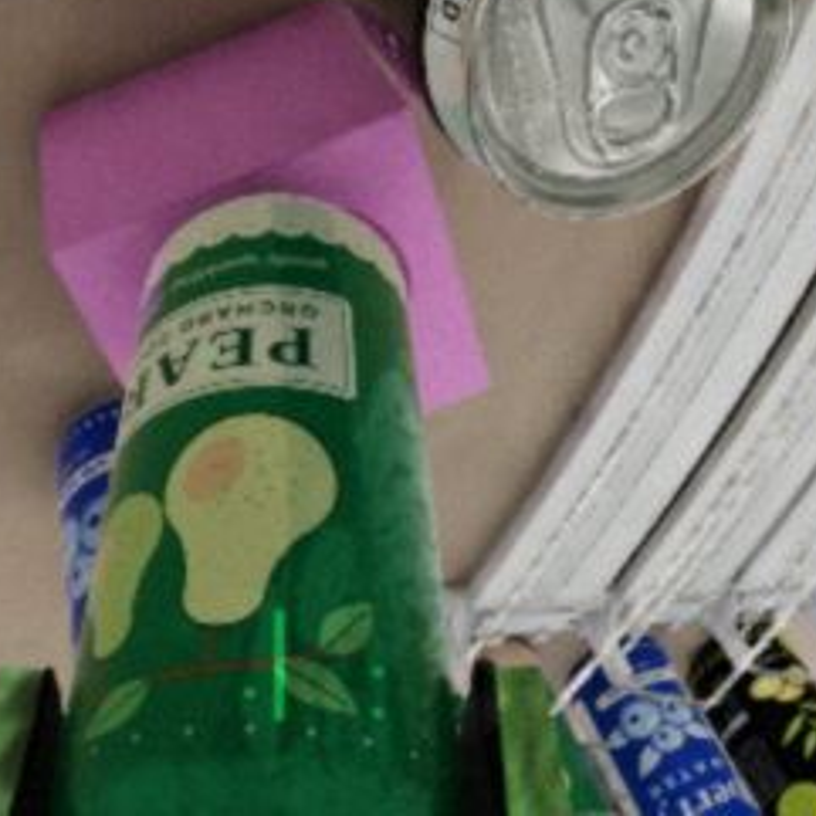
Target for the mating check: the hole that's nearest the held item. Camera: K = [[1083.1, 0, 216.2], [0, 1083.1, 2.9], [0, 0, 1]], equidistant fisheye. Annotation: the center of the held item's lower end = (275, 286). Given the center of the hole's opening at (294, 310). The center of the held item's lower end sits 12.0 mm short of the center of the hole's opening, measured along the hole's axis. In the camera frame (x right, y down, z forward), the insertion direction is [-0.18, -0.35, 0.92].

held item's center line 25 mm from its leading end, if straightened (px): (305, 362)
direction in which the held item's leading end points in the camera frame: [0.06, -0.40, 0.92]
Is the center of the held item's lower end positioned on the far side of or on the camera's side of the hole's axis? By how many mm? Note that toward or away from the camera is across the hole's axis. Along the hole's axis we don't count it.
17.9 mm to the camera's side
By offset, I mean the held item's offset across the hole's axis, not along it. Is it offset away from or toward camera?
Toward
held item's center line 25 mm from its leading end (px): (273, 367)
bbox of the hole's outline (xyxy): [171, 206, 411, 402]
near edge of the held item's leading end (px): (240, 194)
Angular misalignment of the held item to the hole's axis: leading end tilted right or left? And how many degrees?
14° right
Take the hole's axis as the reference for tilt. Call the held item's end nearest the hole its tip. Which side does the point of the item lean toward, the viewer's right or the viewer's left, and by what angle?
The viewer's right, 14°
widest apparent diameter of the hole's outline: 246 px
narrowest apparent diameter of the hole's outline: 187 px
